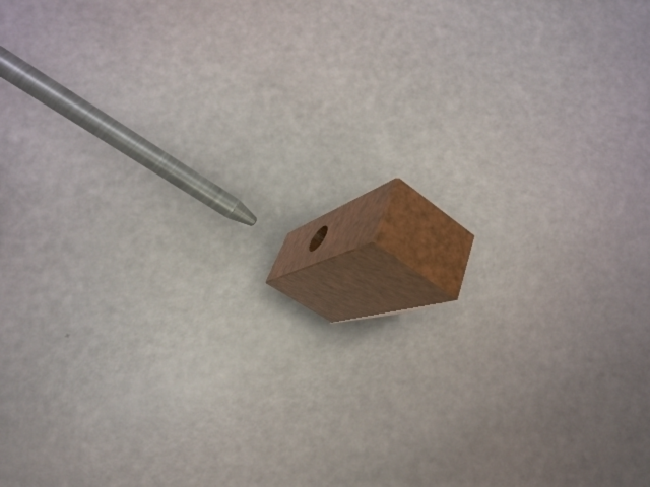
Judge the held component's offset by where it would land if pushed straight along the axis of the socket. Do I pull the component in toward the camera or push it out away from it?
Pull it in toward the camera, 3 mm.

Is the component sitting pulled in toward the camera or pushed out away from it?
Pushed out away from the camera, 3 mm.

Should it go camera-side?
Yes.

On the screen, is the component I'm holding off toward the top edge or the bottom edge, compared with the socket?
bottom
